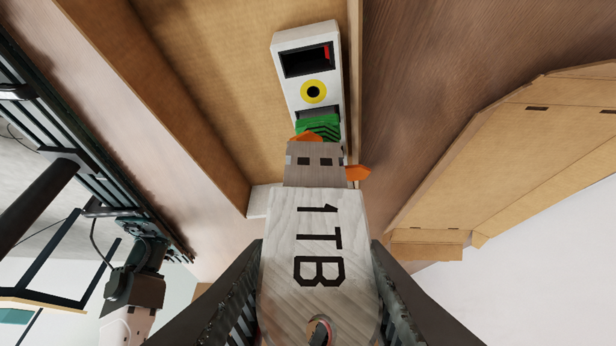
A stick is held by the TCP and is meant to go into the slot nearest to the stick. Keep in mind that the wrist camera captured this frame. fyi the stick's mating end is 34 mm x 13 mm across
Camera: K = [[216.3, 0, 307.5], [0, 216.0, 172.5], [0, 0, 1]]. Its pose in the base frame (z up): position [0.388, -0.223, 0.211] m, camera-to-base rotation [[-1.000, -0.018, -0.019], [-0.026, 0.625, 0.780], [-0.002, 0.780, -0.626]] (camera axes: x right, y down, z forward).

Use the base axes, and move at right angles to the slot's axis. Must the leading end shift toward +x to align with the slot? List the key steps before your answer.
Move to the right ≈ -3.8 mm, along [-1.00, -0.04, 0.00]
Move further from the camera ≈ -20.5 mm, along [-0.04, 1.00, 0.00]
x: -3.8 × -1.0 + -20.5 × -0.04 = 4.6 mm
Answer: yes
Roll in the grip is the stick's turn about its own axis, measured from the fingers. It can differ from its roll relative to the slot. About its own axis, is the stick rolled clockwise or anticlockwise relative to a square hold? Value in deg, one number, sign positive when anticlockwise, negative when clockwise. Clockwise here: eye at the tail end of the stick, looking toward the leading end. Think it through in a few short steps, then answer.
Across its leading end, its midline runs from (287, 146) to (339, 148)
Square in the fingers, that would run from (287, 149) to (339, 146)
So it's rolled about 8° clockwise
Answer: -8
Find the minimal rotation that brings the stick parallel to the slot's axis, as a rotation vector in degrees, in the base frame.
[-1, 0, 0]
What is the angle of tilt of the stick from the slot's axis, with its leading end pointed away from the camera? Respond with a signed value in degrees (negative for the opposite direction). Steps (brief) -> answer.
Leading end at (313, 147)
50 mm back along its center line: (315, 217)
If it were straight, that would be at (314, 217)
The difference has a component of 0.5 px nearer to the camera
At about 0.92 px/mm, that's 0.5 / 0.92 = 0.5 mm
Its tail end leans asin(0.5 / 50) = 1° that way, so its leading end points further from the camera
Answer: 1
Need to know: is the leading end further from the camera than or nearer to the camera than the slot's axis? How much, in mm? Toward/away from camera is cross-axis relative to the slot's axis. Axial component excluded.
further, 20.5 mm
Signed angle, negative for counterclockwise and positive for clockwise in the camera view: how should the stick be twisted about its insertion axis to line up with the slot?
-14°
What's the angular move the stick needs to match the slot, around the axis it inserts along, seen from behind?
14 degrees counterclockwise
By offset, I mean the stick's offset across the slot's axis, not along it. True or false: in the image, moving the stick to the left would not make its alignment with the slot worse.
True
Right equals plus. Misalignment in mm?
3.8 mm
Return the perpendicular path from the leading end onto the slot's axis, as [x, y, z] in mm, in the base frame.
[4.7, -20.3, 0.0]
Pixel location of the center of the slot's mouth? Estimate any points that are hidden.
(307, 60)
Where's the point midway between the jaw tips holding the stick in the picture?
(315, 248)
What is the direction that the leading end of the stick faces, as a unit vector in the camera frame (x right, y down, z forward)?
[0.00, -0.77, 0.63]
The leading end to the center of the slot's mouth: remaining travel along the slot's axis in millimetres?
77.2 mm
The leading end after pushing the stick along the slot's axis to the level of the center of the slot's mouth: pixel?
(312, 85)
